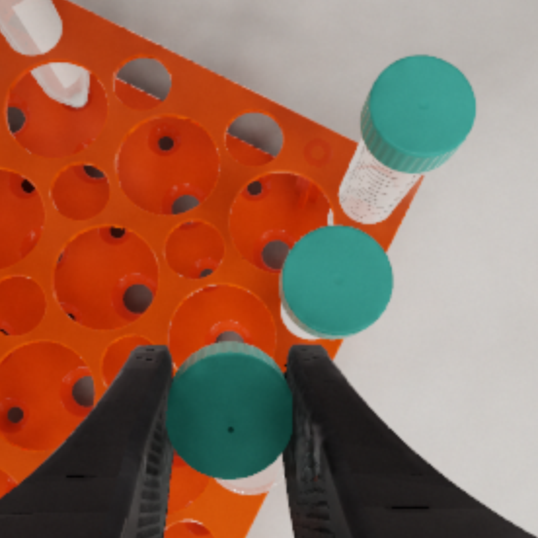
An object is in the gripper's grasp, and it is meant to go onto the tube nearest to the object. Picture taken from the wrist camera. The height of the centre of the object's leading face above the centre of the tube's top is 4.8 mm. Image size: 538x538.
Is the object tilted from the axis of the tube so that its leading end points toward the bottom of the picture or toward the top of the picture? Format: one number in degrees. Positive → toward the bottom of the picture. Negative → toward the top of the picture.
-11
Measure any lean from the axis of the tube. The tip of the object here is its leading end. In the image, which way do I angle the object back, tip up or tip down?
Tip down
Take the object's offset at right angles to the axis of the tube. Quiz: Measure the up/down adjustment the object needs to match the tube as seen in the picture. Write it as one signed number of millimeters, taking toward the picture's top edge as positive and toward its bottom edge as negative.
-8.3 mm
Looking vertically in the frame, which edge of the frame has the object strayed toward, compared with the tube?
The top edge
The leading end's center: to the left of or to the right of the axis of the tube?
Left
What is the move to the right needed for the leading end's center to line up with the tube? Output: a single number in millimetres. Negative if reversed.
3.5
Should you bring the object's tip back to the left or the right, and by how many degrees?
The right, 4°
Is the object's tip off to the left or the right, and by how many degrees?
The left, 4°
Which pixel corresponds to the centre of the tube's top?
(249, 447)
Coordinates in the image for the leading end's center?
(229, 401)
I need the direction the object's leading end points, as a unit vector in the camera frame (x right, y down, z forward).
[-0.07, -0.06, 1.00]
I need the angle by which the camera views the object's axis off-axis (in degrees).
14°
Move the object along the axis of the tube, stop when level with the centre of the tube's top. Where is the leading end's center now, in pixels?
(230, 400)
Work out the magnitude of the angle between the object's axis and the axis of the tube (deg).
12°
